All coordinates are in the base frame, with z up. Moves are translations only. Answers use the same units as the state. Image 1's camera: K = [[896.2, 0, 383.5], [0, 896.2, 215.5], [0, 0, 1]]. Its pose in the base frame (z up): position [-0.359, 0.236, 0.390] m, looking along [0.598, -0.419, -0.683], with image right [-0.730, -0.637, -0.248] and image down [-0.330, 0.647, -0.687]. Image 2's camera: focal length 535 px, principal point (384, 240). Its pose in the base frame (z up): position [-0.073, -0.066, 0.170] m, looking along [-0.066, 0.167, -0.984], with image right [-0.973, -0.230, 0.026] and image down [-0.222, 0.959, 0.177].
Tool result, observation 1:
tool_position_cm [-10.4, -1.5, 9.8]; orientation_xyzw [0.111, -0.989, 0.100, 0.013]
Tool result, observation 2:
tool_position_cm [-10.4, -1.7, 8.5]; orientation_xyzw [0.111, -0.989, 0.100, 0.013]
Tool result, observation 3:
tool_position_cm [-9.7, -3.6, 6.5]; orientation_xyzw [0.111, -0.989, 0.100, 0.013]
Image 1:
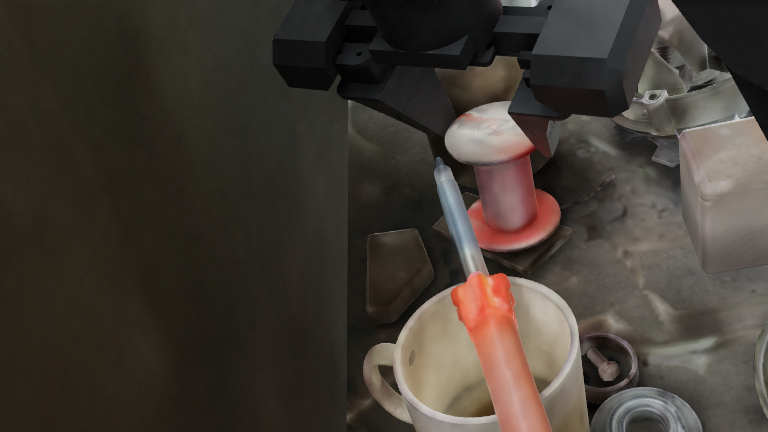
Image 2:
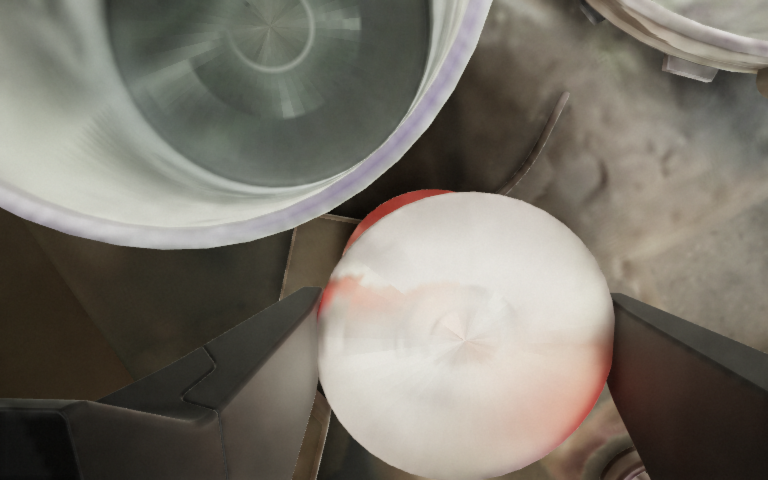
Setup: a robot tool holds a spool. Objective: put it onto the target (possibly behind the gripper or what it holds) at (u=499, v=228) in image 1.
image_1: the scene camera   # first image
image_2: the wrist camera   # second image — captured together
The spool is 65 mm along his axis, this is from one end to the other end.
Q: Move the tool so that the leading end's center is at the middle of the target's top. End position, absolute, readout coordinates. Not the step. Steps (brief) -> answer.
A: Now at [-9.7, -3.6, 6.5]
Move by [0.6, 0.5, -0.5]
x: -9.7 + 0.6 = -9.1
y: -3.6 + 0.5 = -3.1
z: 6.5 - 0.5 = 6.0
Answer: [-9.1, -3.1, 6.0]
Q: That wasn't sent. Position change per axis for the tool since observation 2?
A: [0.7, -1.9, -2.0]
